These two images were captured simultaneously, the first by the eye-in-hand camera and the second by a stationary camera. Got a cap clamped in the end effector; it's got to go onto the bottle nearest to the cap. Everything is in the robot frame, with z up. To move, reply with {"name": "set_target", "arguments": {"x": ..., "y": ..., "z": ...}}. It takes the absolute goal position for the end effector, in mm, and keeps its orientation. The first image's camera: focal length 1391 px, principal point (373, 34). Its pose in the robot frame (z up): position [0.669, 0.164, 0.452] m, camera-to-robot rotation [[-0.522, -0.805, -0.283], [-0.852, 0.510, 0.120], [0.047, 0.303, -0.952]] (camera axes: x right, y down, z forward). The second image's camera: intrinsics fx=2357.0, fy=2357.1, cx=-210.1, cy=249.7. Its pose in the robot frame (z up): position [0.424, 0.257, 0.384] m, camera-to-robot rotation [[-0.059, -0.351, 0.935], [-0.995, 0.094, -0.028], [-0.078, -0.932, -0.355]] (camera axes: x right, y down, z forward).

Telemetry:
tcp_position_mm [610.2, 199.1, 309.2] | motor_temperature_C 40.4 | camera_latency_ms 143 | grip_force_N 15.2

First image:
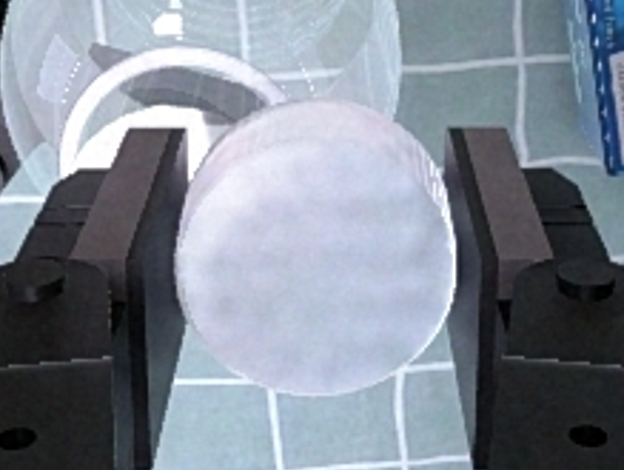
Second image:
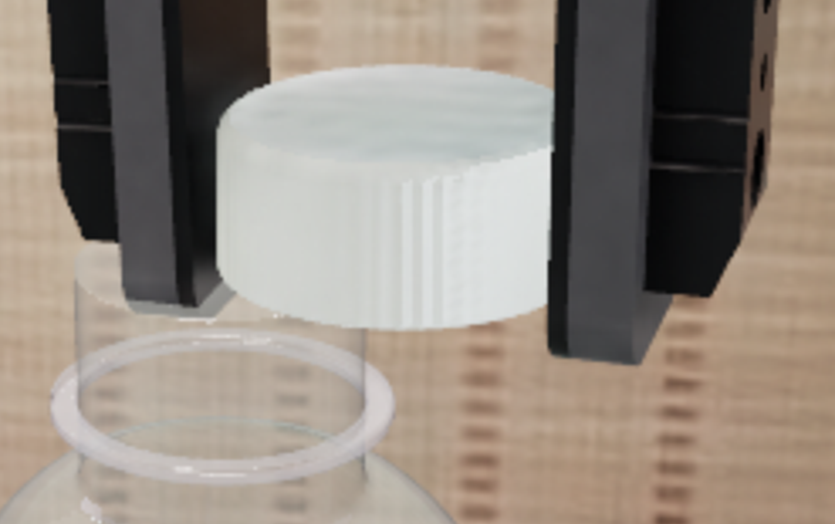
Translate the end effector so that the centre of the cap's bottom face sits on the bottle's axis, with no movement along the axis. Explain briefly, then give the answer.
Now at [610.2, 199.1, 309.2]
Move by [9.1, 13.4, 0.0]
x: 610.2 + 9.1 = 619.3
y: 199.1 + 13.4 = 212.5
z: 309.2 + 0.0 = 309.2
Final answer: {"name": "set_target", "arguments": {"x": 619.3, "y": 212.5, "z": 309.2}}
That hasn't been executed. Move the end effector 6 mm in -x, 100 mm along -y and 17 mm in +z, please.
{"name": "set_target", "arguments": {"x": 604.2, "y": 99.1, "z": 326.2}}
